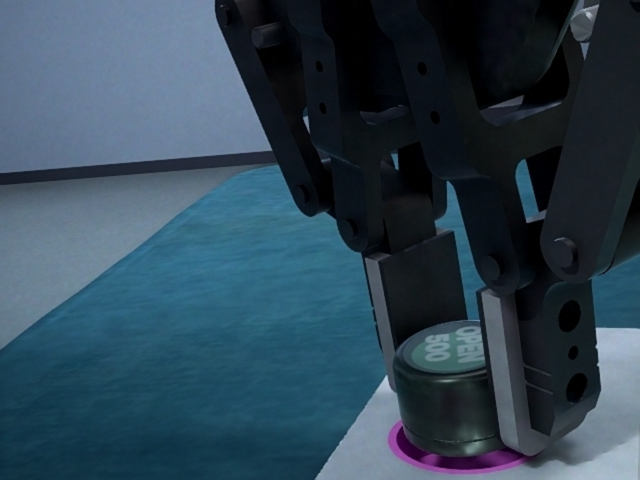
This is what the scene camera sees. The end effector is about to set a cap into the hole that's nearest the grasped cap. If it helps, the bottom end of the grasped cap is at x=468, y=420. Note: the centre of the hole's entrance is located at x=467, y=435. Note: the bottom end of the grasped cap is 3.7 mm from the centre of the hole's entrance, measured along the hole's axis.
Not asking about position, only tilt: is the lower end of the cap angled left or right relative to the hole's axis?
Right

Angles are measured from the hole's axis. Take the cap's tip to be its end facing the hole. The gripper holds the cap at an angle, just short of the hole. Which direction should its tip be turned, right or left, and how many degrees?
Left, 5 degrees

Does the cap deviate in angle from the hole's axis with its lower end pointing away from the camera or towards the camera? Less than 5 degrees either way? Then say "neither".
Away

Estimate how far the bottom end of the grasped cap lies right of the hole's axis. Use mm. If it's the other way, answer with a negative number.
+0.4

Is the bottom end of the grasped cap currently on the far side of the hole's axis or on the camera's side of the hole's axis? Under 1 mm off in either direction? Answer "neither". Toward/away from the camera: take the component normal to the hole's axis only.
neither

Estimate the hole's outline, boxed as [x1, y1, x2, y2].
[396, 405, 540, 469]

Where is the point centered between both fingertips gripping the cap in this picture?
x=481, y=381

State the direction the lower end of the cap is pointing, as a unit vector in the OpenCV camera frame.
[0.19, 0.93, 0.32]

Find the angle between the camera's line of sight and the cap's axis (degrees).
59

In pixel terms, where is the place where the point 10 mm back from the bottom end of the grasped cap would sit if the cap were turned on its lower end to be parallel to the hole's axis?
x=465, y=379

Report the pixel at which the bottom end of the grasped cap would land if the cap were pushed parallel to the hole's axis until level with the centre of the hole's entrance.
x=469, y=435

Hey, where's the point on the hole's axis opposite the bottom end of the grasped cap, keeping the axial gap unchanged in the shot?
x=466, y=420
